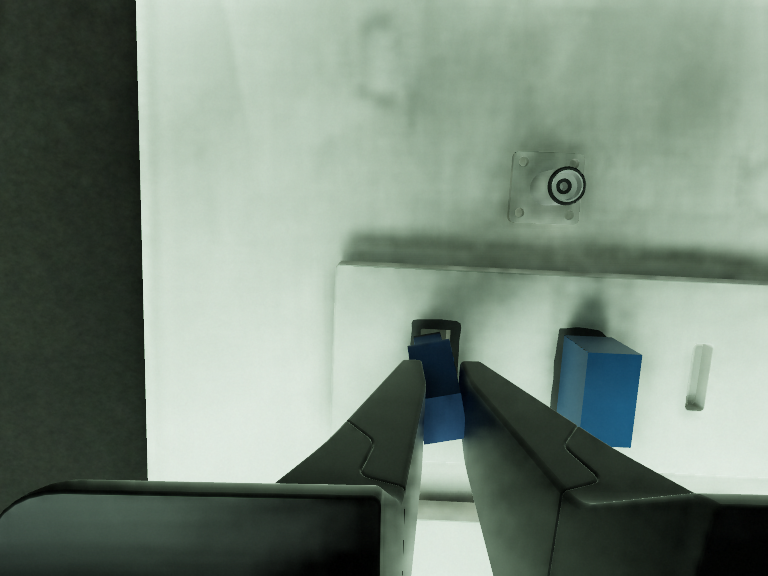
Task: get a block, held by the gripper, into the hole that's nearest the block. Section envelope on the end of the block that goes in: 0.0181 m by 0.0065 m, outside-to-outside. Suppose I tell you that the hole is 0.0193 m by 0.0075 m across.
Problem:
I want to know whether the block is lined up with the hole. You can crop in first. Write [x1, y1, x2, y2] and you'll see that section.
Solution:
[340, 310, 490, 460]
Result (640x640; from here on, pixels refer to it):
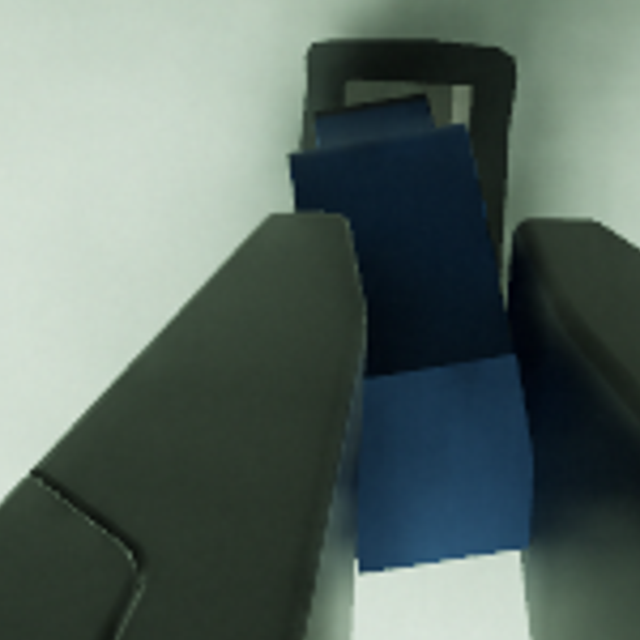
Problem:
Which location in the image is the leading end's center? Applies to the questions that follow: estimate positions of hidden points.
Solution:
(395, 250)
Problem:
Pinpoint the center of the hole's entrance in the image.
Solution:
(398, 243)
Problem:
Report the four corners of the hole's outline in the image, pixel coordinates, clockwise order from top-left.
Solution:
(344, 77), (474, 84), (451, 405), (323, 398)
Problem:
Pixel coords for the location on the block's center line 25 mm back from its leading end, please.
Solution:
(434, 457)
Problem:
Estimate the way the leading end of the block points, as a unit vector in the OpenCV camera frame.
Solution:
[0.02, -0.23, 0.97]
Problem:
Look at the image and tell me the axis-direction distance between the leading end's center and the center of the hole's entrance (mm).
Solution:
1 mm
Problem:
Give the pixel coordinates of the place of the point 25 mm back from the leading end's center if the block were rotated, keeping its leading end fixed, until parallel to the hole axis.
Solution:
(443, 418)
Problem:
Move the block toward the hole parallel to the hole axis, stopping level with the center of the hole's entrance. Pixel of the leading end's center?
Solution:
(393, 244)
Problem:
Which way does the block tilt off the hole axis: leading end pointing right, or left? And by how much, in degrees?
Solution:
Right, 2.0°
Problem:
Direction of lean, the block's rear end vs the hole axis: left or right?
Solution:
Left
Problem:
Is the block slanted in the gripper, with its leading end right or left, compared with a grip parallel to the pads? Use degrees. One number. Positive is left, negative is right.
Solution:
-0.3
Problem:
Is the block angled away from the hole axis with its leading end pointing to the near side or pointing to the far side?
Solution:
Near side
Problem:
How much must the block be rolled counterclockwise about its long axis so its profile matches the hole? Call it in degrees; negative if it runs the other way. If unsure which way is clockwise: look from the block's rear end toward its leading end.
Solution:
-13.5
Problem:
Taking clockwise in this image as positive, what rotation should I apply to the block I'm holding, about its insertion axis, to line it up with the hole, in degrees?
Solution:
+13.5°
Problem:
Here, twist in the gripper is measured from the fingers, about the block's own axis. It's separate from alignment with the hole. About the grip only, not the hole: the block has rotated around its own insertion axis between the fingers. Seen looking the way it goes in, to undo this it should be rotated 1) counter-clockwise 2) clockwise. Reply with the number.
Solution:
2
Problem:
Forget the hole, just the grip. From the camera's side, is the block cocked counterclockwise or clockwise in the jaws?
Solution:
counterclockwise
